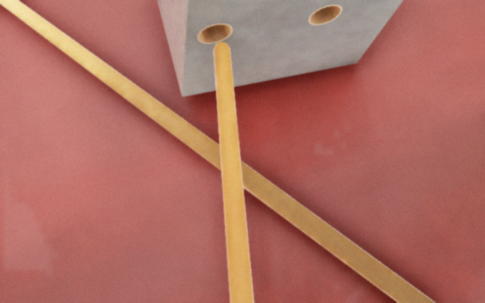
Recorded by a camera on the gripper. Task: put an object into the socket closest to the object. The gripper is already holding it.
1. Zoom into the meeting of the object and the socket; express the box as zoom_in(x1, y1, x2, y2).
zoom_in(150, 0, 310, 160)
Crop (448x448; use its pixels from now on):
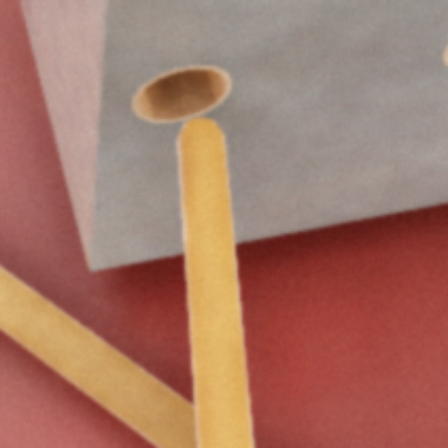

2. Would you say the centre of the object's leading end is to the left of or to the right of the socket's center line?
Right

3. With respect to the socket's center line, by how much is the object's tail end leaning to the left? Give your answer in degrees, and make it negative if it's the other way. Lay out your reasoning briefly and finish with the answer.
Leading end at [199, 125]
20 mm back along its center line: [216, 334]
If it were straight, that would be at [257, 326]
The difference has a component of 41.5 px to the left
At about 11.51 px/mm, that's 41.5 / 11.51 = 3.6 mm
Its tail end leans asin(3.6 / 20) = 10° that way, so its leading end points to the right
Final answer: +10

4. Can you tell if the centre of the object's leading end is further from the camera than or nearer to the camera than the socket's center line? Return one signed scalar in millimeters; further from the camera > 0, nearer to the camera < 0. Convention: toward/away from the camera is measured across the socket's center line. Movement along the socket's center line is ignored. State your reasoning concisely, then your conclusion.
Leading end at [199, 125], socket at [182, 95]
Gap along the axis ≈ 5.3 mm
Pushed straight in, it lands at [185, 75]
Its miss has a component of 17.6 px nearer to the camera
Scale that way ≈ 5.38 px/mm
Offset = 17.6 / 5.38 = 3.3 mm
Final answer: -3.3

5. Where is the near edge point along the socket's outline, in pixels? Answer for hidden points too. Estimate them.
[175, 72]

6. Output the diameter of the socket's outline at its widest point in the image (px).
91

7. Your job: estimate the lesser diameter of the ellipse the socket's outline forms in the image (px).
45

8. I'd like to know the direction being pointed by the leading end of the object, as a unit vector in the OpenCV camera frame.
[-0.08, -0.96, 0.27]

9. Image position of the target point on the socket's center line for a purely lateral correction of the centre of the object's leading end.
[196, 144]
